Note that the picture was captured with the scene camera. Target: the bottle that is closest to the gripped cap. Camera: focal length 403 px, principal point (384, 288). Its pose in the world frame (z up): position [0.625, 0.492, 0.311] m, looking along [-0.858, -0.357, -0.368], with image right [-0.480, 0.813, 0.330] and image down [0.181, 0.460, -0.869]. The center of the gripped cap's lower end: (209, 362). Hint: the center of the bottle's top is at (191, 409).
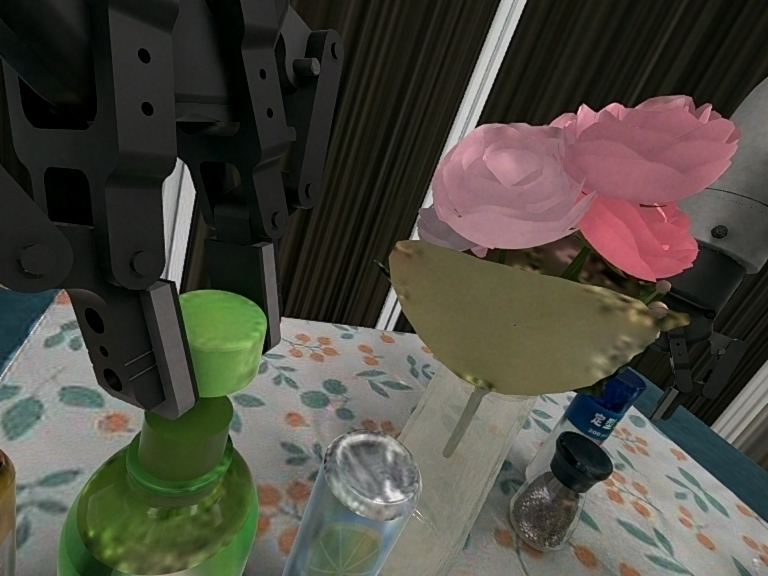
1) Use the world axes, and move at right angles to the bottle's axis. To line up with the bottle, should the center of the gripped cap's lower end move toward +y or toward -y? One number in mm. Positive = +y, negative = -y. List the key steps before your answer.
Move to the right ≈ -2.5 mm, along [-0.72, 0.70, 0.00]
Move further from the camera ≈ -0.4 mm, along [-0.70, -0.72, 0.00]
y: -2.5 × 0.7 + -0.4 × -0.72 = -1.5 mm
Answer: -1.5

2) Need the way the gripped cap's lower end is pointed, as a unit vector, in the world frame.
[-0.09, -0.03, -1.00]

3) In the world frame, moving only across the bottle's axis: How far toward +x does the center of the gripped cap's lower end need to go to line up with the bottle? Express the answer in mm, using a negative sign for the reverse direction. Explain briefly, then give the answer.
Move to the right ≈ -2.5 mm, along [-0.72, 0.70, 0.00]
Move further from the camera ≈ -0.4 mm, along [-0.70, -0.72, 0.00]
x: -2.5 × -0.72 + -0.4 × -0.7 = 2.1 mm
Answer: 2.1

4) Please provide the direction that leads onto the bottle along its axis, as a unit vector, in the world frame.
[0.00, 0.00, -1.00]

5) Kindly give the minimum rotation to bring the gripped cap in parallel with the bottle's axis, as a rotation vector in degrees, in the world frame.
[2, -5, 0]

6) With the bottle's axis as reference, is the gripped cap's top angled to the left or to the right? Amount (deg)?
left, 3 degrees

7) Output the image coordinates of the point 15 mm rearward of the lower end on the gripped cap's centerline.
(215, 323)

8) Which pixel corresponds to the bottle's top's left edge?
(145, 406)

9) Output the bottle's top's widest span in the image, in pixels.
89 px

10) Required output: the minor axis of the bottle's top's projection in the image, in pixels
58 px

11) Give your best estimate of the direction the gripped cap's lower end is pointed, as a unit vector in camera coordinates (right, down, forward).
[-0.31, 0.84, 0.46]

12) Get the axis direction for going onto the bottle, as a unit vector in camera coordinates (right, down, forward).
[-0.33, 0.87, 0.37]

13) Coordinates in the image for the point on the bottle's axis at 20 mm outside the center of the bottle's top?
(201, 359)

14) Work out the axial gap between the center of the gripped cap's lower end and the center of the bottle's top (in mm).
19.1 mm

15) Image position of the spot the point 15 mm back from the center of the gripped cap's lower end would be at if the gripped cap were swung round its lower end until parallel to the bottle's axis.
(218, 321)

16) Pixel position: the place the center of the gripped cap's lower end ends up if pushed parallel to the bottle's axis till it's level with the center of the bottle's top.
(199, 409)

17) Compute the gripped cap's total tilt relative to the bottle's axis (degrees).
6 degrees
